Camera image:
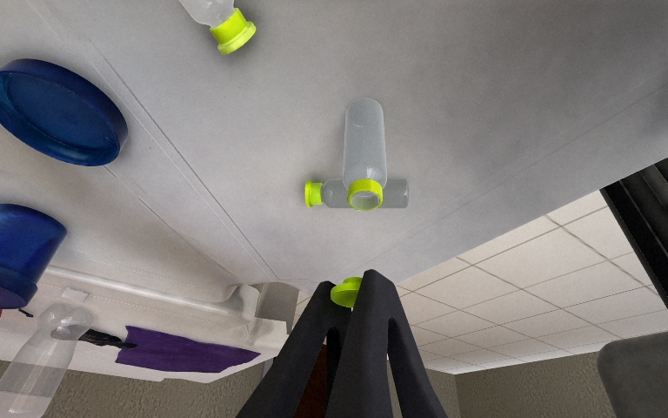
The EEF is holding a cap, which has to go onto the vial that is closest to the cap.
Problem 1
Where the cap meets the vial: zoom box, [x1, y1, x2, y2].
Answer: [260, 160, 440, 340]
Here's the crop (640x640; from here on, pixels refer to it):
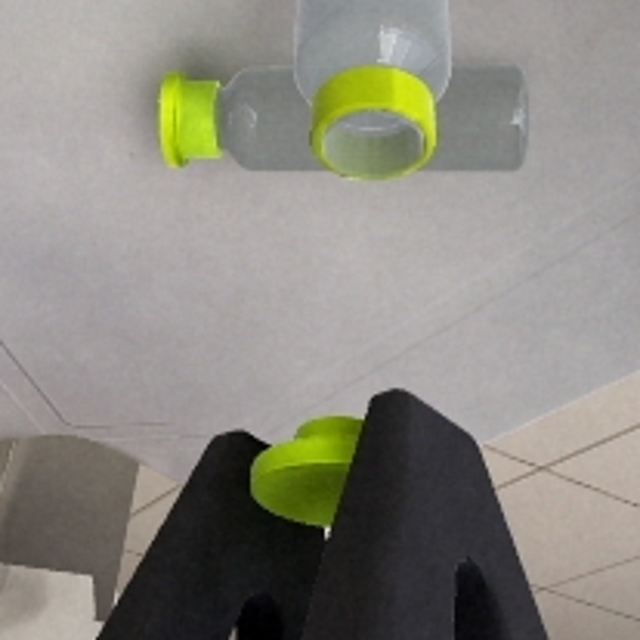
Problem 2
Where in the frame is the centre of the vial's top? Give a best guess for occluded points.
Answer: [372, 145]
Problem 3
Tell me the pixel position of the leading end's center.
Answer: [343, 435]
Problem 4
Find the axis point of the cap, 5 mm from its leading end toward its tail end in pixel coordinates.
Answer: [341, 483]
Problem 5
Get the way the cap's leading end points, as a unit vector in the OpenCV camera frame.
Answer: [0.08, -0.81, 0.59]
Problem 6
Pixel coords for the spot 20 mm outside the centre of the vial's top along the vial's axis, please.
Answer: [372, 297]
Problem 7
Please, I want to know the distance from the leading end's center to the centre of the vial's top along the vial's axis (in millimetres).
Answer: 33 mm
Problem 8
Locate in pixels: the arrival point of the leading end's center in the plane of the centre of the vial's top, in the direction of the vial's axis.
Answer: [348, 170]
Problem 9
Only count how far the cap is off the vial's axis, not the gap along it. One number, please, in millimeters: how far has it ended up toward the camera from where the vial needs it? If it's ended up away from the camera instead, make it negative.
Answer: -5 mm
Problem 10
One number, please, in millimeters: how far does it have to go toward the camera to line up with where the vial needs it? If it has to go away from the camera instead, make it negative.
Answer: +5 mm
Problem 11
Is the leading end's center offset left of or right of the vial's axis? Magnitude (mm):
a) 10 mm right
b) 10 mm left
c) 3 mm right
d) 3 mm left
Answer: d
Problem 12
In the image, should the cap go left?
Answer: No
